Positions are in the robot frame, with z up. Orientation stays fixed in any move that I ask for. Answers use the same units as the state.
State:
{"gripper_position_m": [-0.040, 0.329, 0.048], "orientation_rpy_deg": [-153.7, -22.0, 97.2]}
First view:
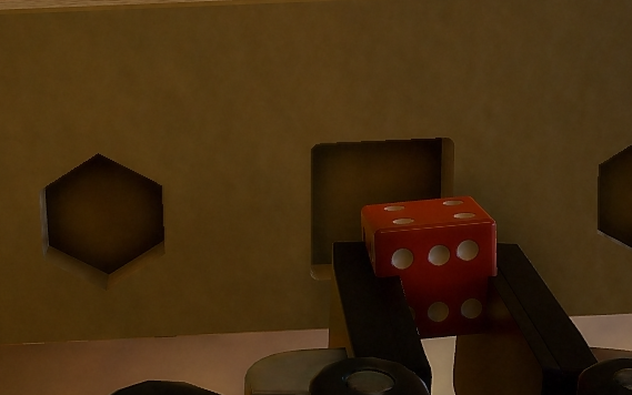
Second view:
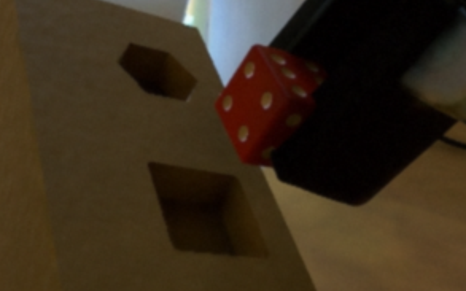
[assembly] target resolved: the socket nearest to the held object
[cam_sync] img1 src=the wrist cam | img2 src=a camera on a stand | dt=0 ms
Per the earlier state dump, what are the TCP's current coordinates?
[-0.040, 0.329, 0.048]
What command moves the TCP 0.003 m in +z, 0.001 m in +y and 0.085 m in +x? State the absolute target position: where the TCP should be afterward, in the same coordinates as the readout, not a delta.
[0.045, 0.330, 0.051]
